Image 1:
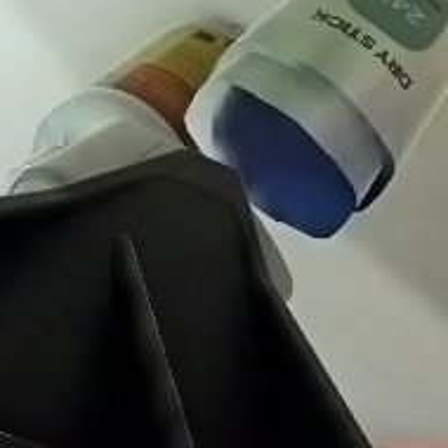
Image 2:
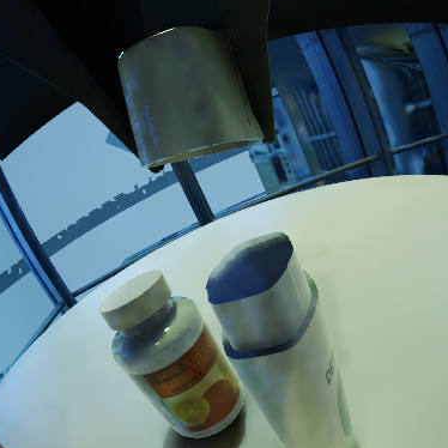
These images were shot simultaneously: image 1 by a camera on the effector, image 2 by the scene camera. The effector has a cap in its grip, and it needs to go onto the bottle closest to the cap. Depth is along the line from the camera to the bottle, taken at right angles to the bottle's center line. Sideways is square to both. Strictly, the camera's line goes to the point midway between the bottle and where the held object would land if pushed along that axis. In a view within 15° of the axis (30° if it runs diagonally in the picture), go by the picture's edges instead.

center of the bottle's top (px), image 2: x=250, y=261

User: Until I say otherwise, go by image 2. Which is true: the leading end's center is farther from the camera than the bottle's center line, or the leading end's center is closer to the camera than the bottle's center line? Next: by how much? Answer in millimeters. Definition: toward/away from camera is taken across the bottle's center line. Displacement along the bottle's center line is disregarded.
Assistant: 2.7 mm farther

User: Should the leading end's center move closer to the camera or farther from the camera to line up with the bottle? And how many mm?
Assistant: 2.7 mm closer
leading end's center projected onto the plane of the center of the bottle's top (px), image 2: x=255, y=255
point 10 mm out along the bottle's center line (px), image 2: x=236, y=229
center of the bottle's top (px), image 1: x=266, y=159
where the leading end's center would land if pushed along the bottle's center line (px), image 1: x=256, y=146

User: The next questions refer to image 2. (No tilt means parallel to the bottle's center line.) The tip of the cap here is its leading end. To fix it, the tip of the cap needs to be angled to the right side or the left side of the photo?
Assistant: It needs to be angled to the right side.

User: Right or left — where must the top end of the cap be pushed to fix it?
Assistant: It must be pushed to the left.
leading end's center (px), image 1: x=178, y=228
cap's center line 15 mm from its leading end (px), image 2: x=197, y=99

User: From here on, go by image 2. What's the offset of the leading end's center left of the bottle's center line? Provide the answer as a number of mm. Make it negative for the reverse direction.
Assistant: -1.8

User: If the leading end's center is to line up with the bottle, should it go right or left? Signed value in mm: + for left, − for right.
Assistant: 1.8
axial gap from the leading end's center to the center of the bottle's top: 32.0 mm
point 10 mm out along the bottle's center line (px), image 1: x=244, y=183
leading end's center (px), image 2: x=210, y=151
